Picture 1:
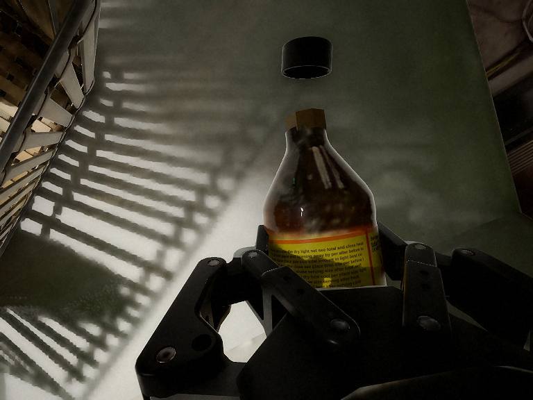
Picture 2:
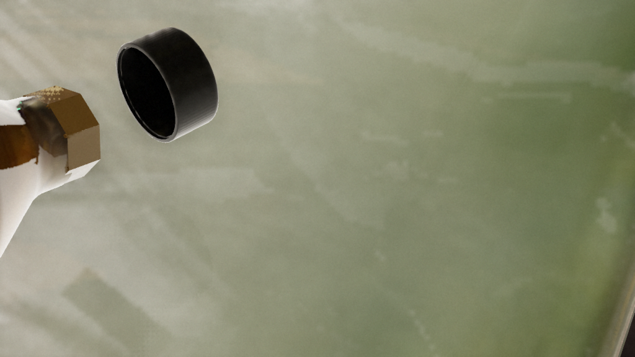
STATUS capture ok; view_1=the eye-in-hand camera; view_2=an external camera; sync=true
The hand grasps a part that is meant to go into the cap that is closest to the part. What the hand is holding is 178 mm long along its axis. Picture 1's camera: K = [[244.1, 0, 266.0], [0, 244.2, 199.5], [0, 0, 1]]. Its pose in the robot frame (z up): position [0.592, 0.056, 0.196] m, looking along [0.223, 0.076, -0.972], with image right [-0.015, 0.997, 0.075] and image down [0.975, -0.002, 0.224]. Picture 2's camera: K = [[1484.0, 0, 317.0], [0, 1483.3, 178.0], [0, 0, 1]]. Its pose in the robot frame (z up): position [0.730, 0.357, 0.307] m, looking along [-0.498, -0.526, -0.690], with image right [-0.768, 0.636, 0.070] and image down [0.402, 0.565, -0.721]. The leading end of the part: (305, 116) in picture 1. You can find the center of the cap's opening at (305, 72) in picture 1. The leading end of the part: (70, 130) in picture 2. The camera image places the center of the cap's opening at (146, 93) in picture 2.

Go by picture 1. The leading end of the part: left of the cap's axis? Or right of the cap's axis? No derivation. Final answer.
right

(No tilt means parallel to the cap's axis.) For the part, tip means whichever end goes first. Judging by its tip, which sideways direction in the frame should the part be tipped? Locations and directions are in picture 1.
Right

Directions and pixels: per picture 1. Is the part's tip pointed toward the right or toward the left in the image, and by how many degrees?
Toward the left, 11°

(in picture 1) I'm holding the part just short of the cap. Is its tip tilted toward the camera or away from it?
Away from the camera.

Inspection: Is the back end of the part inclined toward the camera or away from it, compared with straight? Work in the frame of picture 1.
The back end is inclined 13° toward the camera.
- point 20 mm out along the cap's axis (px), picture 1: (304, 106)
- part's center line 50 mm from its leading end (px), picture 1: (316, 192)
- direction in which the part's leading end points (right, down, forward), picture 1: [-0.14, -0.99, 0.03]
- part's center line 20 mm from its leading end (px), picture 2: (13, 149)
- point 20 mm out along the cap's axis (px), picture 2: (86, 120)
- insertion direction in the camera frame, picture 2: [0.77, -0.40, 0.50]
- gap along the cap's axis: 25.9 mm
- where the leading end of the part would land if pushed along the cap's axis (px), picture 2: (148, 96)
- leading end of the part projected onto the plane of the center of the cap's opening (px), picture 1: (307, 72)
